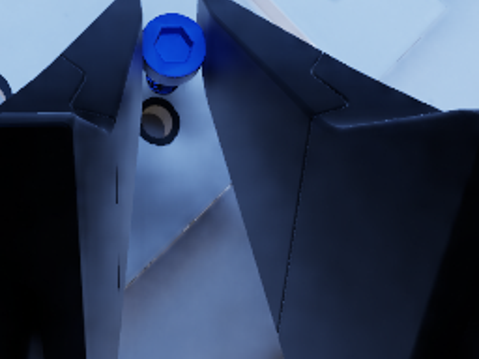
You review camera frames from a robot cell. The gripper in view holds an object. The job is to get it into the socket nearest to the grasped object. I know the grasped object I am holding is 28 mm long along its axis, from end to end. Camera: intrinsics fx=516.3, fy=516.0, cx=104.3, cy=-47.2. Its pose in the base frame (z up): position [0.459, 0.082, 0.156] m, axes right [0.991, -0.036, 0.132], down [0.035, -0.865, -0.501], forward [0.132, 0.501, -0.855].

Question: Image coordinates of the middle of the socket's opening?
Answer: (157, 121)

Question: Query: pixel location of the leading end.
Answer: (163, 77)

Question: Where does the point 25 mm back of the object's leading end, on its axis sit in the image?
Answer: (170, 48)

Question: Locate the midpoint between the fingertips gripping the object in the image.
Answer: (161, 17)

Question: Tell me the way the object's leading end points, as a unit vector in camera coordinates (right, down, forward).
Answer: [0.04, 0.45, 0.89]

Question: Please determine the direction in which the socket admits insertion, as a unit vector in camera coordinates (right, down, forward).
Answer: [-0.13, 0.50, 0.86]

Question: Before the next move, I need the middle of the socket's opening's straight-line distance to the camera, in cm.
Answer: 14.8 cm

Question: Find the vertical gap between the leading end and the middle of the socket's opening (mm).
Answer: 21.8 mm

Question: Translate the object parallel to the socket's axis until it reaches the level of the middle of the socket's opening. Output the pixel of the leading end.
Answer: (145, 100)

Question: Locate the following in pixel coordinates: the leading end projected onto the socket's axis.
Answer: (177, 100)

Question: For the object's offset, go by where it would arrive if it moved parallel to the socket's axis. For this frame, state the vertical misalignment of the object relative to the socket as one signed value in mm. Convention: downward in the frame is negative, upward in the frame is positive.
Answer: +5.4 mm

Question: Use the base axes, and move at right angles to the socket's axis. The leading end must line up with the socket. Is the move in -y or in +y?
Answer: -y

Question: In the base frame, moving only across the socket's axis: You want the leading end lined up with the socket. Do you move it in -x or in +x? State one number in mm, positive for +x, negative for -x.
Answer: +3.0

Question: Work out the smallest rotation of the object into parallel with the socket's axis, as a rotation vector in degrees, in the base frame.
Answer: [-4, 10, 0]

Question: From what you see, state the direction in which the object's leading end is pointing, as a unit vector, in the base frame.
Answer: [0.17, 0.06, -0.98]

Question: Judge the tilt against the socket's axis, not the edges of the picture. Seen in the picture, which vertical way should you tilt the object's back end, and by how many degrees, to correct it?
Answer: Up, 4°

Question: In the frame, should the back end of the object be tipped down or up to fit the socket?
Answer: up

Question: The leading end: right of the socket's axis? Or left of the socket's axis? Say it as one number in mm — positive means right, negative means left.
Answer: -3.2

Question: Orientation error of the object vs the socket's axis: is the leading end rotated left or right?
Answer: Right

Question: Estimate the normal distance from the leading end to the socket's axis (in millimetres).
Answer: 6.2 mm
